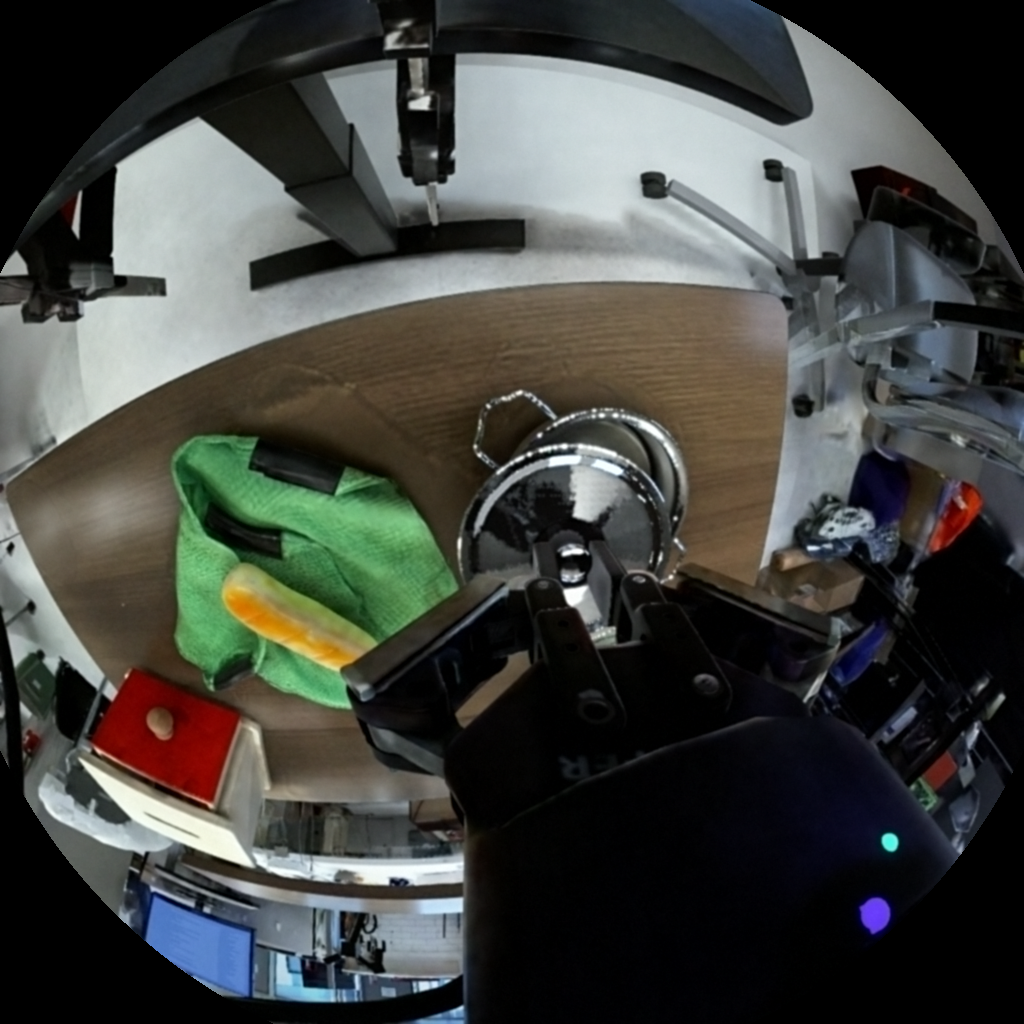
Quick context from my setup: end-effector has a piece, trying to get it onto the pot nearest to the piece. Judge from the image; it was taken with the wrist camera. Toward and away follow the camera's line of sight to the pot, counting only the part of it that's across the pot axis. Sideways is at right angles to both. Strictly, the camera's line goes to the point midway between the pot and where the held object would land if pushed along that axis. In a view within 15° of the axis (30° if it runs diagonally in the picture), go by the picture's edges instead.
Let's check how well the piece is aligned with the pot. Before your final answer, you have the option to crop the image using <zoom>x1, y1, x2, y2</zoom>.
<zoom>280, 250, 780, 750</zoom>
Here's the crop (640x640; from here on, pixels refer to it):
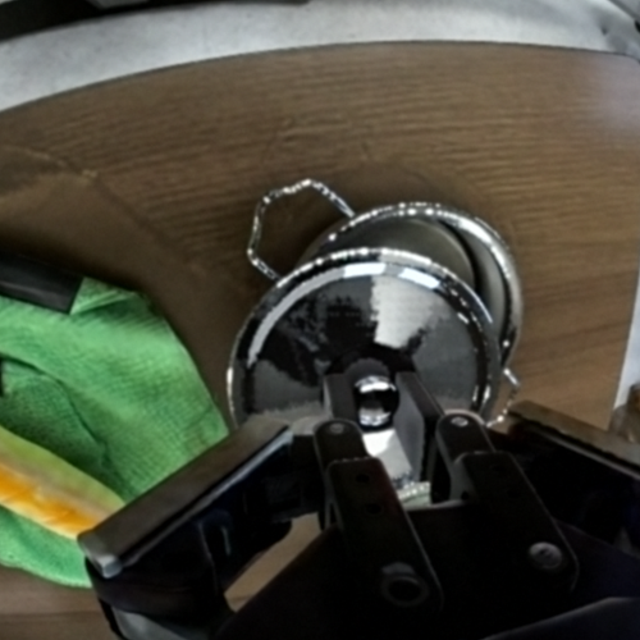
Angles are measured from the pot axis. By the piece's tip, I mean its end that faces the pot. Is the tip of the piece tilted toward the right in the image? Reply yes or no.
yes
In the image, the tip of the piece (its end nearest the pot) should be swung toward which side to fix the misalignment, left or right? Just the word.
left
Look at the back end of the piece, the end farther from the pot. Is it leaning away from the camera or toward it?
Toward it
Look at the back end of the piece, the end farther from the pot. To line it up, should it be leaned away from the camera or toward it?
Away
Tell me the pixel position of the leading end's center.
(369, 387)
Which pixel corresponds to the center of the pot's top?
(411, 337)
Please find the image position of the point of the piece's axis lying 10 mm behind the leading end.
(373, 399)
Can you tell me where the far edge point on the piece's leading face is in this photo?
(432, 479)
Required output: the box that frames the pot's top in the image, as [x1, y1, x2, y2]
[277, 203, 524, 444]
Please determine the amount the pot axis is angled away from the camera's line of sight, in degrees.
34
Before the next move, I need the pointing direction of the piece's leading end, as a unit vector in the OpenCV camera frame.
[-0.02, -0.30, 0.95]
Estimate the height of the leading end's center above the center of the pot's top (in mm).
12.6
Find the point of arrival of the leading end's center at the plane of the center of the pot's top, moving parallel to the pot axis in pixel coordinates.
(359, 370)
